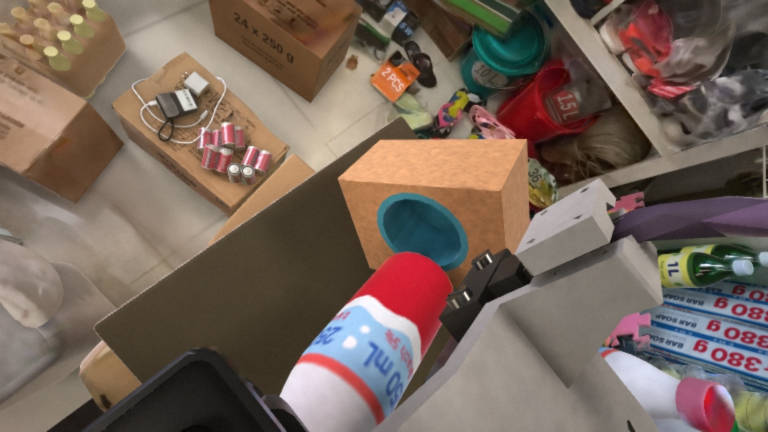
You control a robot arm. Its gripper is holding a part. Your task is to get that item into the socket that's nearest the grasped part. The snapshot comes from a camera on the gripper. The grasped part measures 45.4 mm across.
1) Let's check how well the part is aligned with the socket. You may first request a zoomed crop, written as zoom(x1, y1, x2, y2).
zoom(260, 32, 660, 432)
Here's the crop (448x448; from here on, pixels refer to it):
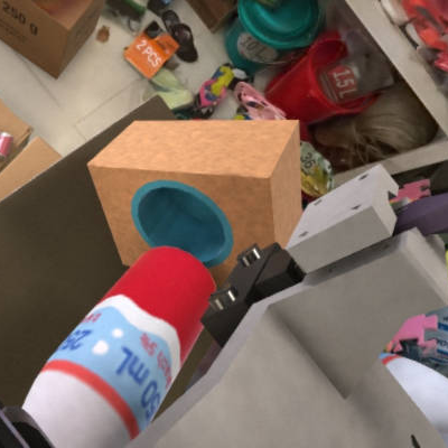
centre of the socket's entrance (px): (179, 226)
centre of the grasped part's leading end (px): (177, 280)
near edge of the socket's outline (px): (197, 196)
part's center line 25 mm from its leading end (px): (155, 310)
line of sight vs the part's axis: 46°
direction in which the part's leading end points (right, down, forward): [0.49, -0.45, 0.74]
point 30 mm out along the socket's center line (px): (151, 267)

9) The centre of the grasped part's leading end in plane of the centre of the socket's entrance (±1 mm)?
no
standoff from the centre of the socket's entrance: 10 mm
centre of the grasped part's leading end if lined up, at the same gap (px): (170, 239)
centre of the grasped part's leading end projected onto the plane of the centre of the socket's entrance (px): (185, 267)
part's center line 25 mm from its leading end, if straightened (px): (155, 316)

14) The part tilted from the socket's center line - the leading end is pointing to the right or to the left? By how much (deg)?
right, 4°

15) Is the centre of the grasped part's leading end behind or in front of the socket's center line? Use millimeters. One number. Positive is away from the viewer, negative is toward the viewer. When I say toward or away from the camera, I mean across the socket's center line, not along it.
+25

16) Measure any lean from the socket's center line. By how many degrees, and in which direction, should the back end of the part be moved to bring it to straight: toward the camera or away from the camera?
8°, away from the camera

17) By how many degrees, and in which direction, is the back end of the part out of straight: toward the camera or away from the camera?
8°, toward the camera
